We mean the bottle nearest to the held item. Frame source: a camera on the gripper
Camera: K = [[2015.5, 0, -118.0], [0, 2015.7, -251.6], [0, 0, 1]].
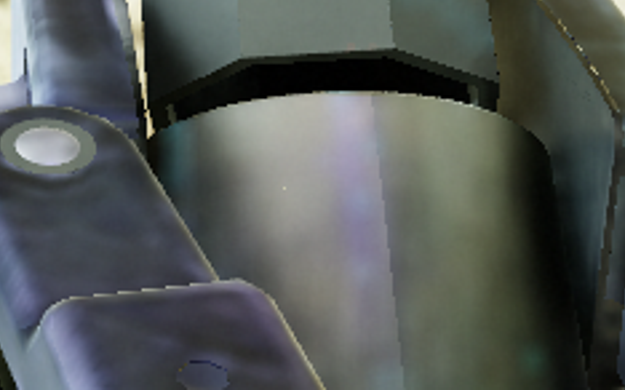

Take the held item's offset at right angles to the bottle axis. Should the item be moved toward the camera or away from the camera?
toward the camera
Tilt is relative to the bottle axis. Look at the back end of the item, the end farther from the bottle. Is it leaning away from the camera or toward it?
Toward it
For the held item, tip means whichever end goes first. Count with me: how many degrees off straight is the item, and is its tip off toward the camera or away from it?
2 degrees, away from the camera.
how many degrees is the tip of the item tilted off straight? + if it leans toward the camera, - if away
-2°
